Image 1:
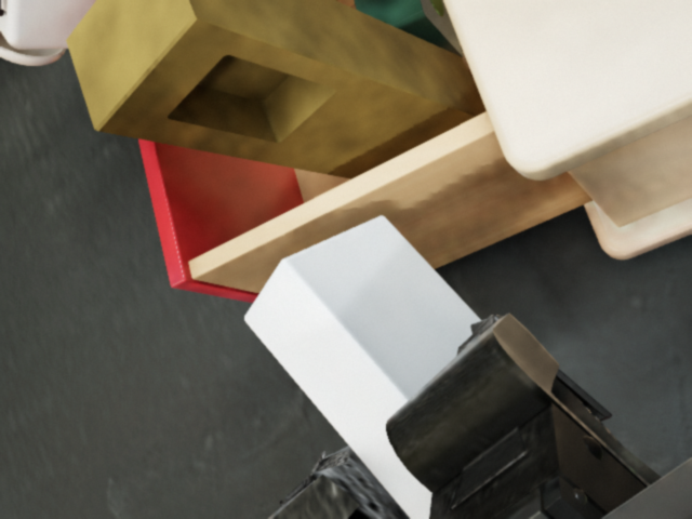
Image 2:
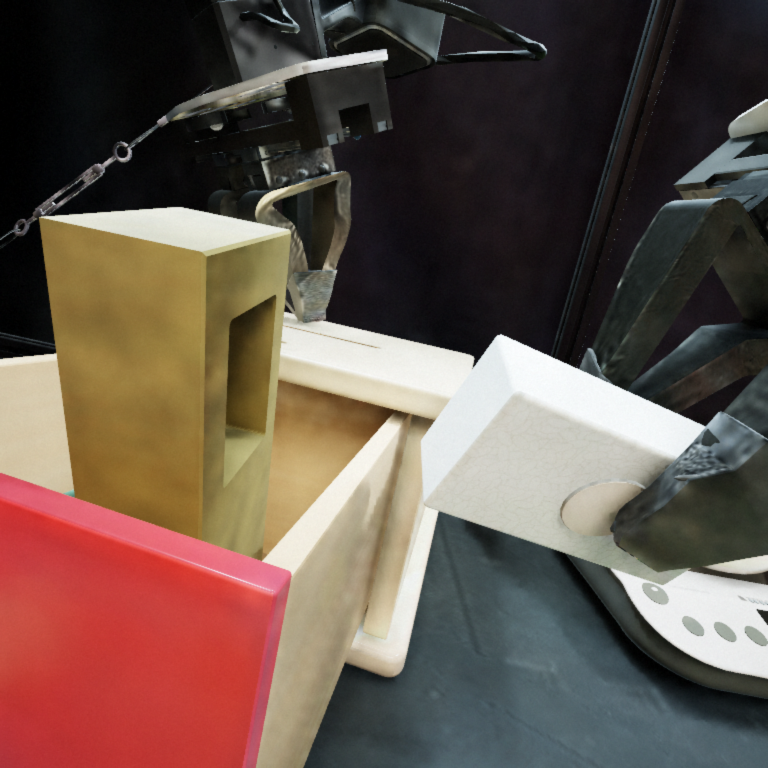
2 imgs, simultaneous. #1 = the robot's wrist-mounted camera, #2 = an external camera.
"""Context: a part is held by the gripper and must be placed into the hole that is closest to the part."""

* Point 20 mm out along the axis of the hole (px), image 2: [335, 408]
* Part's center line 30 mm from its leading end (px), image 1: [402, 362]
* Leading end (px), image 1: [314, 263]
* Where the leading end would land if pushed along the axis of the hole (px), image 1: [247, 98]

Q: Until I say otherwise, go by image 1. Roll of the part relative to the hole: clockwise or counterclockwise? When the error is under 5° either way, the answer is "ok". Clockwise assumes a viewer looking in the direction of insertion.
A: Counterclockwise
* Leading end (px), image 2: [459, 420]

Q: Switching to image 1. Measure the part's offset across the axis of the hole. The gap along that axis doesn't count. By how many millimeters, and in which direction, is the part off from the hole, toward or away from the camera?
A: 3.4 mm toward the camera

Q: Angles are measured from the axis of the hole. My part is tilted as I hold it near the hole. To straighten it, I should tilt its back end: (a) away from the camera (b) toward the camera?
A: b

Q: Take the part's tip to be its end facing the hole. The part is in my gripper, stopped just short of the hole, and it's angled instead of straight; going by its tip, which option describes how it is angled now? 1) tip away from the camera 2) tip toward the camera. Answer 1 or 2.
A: 2
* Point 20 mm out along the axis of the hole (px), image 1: [282, 168]
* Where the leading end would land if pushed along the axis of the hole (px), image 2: [253, 373]
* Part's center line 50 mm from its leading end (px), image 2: [636, 489]
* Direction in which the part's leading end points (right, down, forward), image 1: [-0.65, -0.72, 0.24]

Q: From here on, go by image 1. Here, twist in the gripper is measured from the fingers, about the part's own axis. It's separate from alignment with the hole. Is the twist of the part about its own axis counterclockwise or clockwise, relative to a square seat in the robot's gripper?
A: Counterclockwise
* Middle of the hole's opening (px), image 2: [250, 389]
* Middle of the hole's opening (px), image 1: [255, 103]

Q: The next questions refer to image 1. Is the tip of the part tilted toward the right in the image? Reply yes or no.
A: no
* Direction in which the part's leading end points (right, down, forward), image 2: [-0.91, -0.36, -0.23]

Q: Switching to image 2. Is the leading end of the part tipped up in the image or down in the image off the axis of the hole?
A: Up

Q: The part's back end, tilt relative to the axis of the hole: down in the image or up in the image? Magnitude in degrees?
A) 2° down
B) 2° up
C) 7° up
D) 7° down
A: D
